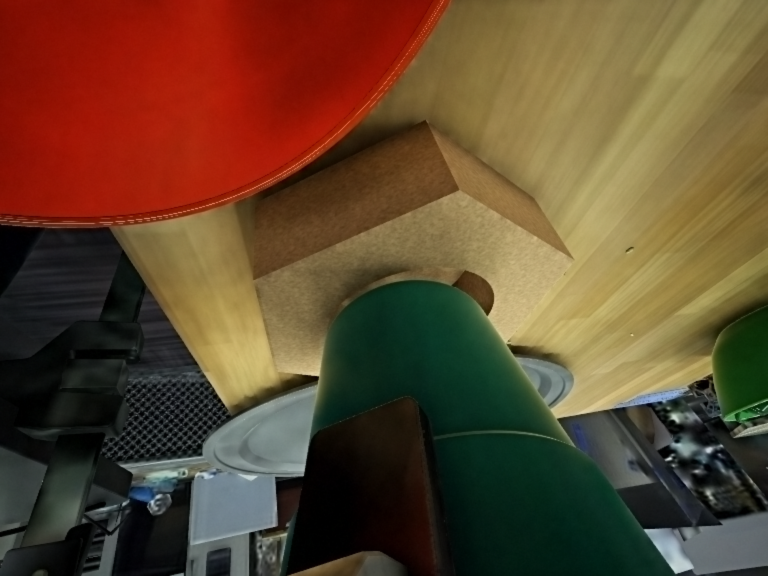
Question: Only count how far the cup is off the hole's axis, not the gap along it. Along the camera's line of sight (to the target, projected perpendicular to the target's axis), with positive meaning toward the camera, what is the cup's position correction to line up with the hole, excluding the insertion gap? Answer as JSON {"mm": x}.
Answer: {"mm": -5.1}
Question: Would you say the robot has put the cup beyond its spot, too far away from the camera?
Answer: No
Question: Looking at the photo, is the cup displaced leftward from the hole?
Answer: Yes
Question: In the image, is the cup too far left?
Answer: Yes
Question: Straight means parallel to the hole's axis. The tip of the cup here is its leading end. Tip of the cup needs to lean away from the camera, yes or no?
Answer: No
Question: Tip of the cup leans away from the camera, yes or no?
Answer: Yes
